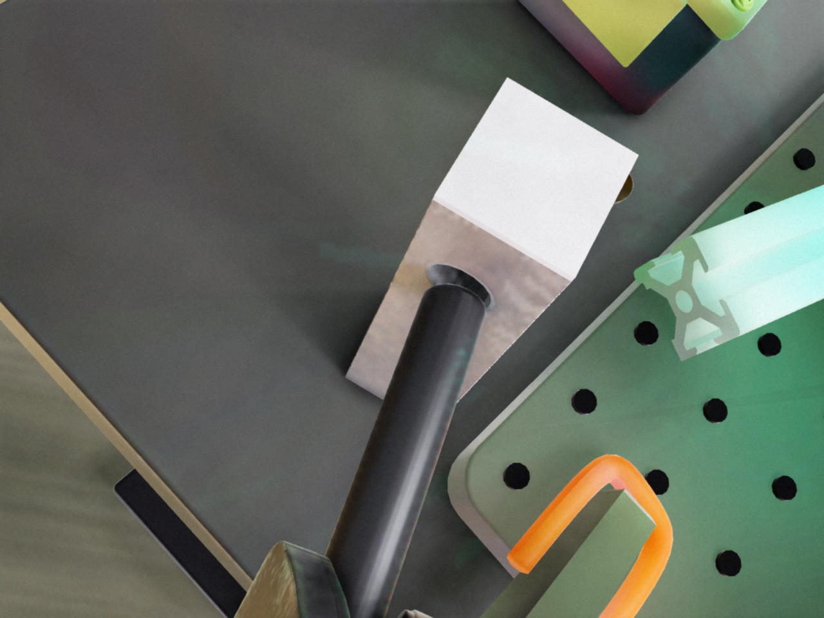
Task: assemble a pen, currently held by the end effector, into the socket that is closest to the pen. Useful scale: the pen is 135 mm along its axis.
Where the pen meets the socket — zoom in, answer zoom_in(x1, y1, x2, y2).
zoom_in(310, 180, 600, 470)
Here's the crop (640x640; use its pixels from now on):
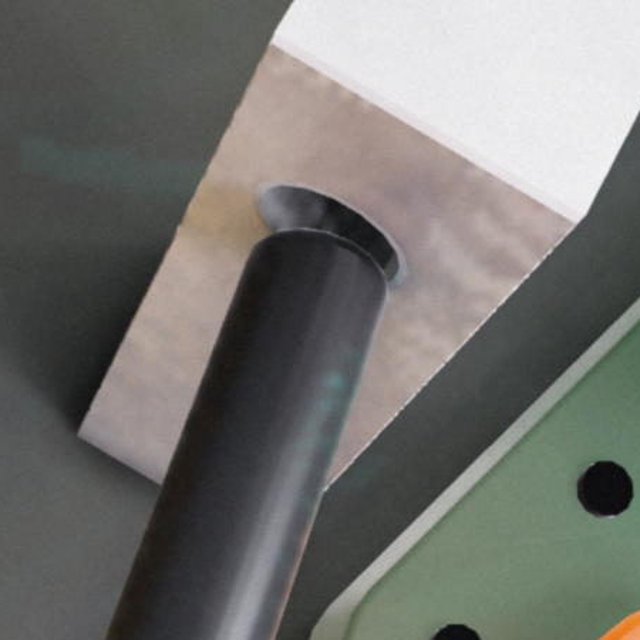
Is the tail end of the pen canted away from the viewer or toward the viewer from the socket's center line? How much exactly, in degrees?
toward, 6 degrees
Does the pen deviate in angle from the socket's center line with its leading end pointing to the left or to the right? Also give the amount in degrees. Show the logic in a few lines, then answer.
Leading end at (324, 259)
20 mm back along its center line: (244, 485)
If it were straight, that would be at (200, 476)
The difference has a component of 43.0 px to the right
At about 13.93 px/mm, that's 43.0 / 13.93 = 3.1 mm
Its tail end leans asin(3.1 / 20) = 9° that way, so its leading end points to the left
Final answer: left, 9 degrees
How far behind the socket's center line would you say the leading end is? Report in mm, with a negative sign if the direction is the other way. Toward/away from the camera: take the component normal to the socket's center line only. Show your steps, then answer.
Leading end at (324, 259), socket at (329, 235)
Gap along the axis ≈ 0.9 mm
Pushed straight in, it lands at (329, 250)
Its miss has a component of 12.4 px away from the viewer
Scale that way ≈ 5.78 px/mm
Offset = 12.4 / 5.78 = 2.1 mm
Final answer: 2.1
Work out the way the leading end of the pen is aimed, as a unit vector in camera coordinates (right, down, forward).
[0.31, -0.81, 0.50]
